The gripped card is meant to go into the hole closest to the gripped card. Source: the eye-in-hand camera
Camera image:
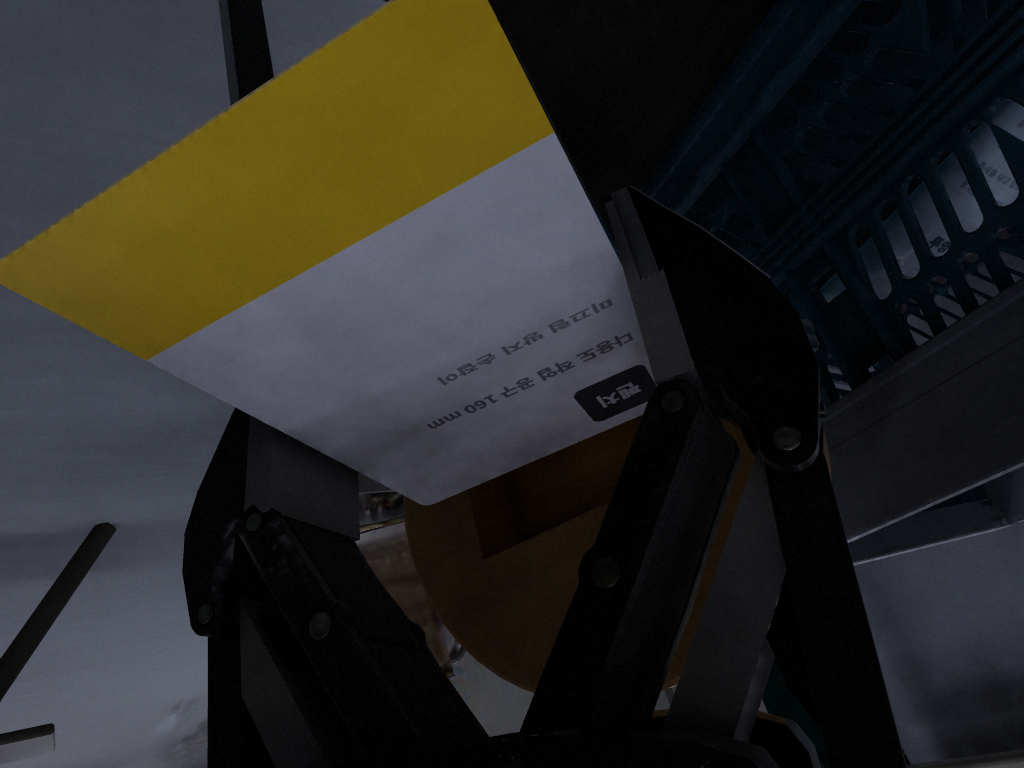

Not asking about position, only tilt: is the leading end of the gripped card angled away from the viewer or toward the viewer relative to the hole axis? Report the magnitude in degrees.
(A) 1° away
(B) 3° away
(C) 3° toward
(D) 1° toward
B
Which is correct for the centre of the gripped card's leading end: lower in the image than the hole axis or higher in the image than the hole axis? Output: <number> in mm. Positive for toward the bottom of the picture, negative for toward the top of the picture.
-11
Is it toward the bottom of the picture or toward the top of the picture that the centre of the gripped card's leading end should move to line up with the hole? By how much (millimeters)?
11 mm down
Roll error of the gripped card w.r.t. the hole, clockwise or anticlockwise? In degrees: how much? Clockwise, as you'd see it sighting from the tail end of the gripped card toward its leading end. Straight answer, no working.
0°
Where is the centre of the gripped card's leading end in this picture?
(534, 403)
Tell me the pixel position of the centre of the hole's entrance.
(568, 459)
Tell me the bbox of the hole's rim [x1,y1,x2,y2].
[457, 350, 707, 560]
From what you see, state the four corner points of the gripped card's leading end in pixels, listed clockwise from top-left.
(411, 407), (643, 299), (685, 398), (426, 506)
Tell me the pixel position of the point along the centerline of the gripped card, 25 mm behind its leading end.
(489, 358)
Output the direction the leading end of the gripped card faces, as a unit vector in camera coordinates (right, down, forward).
[0.43, 0.43, 0.80]
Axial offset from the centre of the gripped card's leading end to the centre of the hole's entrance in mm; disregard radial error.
23 mm
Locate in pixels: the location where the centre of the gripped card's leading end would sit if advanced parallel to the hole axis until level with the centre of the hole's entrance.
(576, 421)
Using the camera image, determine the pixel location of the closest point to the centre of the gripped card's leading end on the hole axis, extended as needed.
(525, 444)
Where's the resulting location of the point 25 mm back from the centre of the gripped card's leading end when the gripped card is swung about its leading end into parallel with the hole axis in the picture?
(476, 377)
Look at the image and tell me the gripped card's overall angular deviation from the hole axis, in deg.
12
